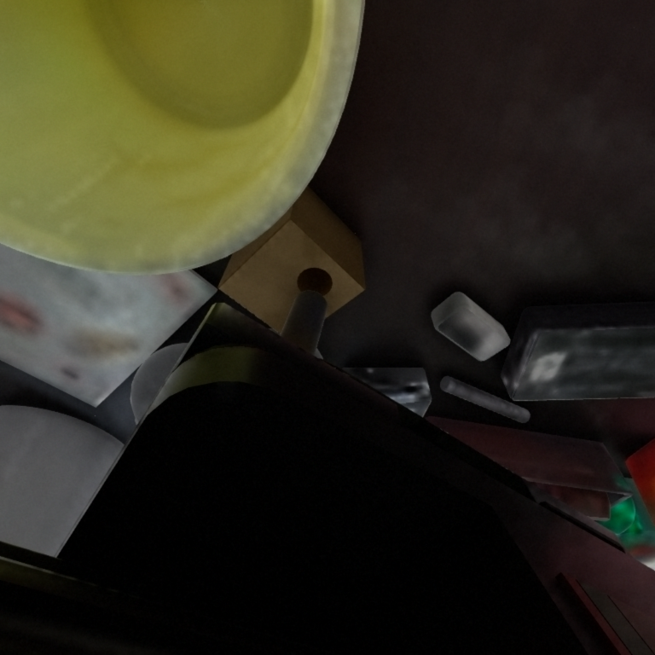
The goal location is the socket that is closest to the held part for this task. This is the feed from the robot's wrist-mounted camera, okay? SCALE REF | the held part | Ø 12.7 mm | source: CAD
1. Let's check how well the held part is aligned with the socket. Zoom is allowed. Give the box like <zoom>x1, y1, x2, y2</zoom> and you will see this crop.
<zoom>270, 240, 410, 380</zoom>
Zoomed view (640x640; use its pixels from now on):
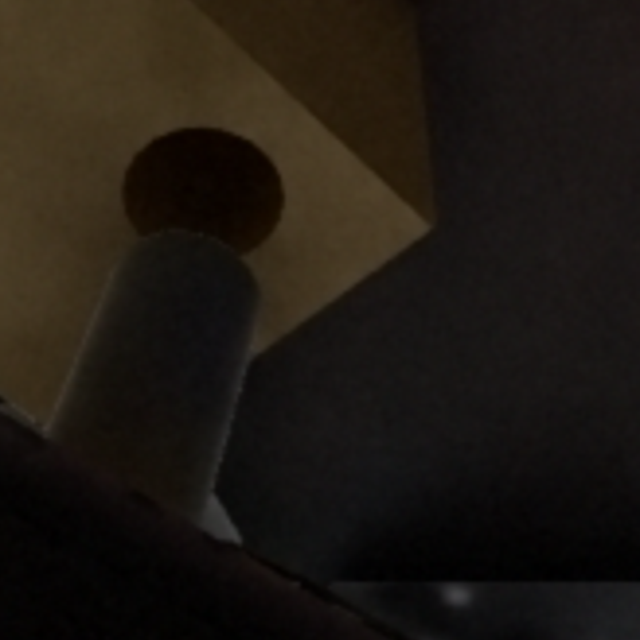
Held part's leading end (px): (187, 292)
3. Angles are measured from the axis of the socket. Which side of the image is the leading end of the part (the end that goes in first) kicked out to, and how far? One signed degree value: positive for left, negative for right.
-8°
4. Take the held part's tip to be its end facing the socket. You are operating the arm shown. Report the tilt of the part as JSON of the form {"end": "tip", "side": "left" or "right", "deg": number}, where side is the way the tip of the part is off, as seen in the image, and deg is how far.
{"end": "tip", "side": "right", "deg": 8}
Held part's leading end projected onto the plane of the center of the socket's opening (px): (192, 239)
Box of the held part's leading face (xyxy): [112, 227, 263, 353]
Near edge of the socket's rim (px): (209, 126)
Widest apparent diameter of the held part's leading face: 155 px
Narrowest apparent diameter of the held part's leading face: 123 px
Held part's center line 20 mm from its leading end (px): (135, 443)
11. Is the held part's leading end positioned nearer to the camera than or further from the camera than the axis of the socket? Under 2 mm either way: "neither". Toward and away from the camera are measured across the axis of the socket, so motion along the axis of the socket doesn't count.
Further
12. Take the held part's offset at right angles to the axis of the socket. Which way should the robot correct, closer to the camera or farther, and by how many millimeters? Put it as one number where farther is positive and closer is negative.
-4.5 mm
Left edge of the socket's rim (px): (121, 189)
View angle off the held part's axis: 36°
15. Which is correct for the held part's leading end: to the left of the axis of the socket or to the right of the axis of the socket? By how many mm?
Left, 0.6 mm
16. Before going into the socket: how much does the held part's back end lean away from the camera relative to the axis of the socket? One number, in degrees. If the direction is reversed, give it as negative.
-1
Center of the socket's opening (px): (203, 197)
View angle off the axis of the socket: 34°
